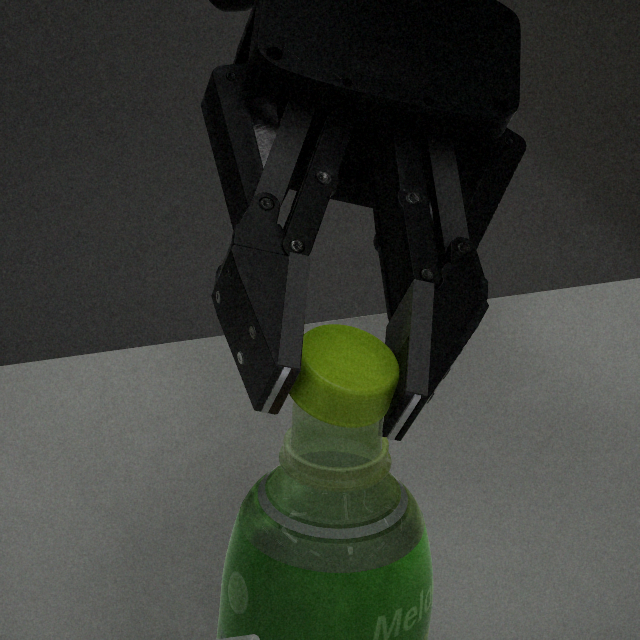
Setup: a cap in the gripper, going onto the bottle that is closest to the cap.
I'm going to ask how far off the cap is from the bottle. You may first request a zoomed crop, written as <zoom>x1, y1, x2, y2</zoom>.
<zoom>230, 300, 400, 470</zoom>
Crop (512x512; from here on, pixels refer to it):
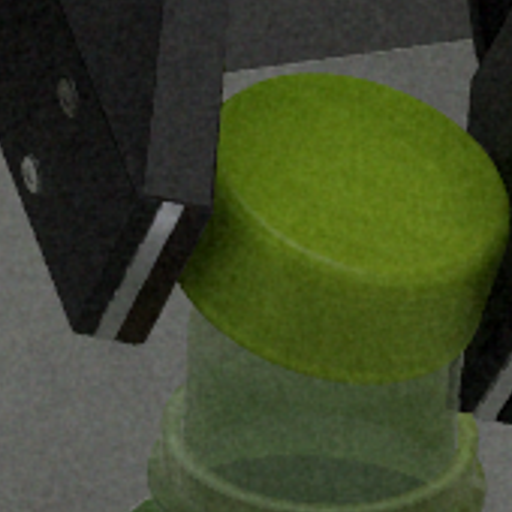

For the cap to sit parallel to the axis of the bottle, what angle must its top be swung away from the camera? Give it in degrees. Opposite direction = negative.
10

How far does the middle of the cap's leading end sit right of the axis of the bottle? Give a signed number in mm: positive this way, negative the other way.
-0.5

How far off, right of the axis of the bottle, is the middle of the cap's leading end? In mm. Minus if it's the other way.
-0.5

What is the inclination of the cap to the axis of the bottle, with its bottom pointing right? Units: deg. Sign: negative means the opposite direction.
-13

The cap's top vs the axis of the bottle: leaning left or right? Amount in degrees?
Right, 13°

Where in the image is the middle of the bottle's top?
(326, 331)

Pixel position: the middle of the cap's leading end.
(324, 271)

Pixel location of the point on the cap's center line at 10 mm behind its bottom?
(353, 190)

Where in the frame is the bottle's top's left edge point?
(186, 322)

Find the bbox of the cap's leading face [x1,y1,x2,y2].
[166, 161, 480, 384]

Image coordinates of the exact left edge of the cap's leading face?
(166, 232)

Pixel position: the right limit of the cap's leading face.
(481, 308)

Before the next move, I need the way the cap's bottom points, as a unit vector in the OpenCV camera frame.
[-0.26, 0.75, 0.61]

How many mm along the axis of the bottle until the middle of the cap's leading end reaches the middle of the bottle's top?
6.5 mm

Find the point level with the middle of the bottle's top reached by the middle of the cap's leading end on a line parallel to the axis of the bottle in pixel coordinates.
(320, 331)

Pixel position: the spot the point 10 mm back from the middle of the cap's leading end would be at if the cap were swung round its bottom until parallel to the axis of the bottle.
(330, 176)
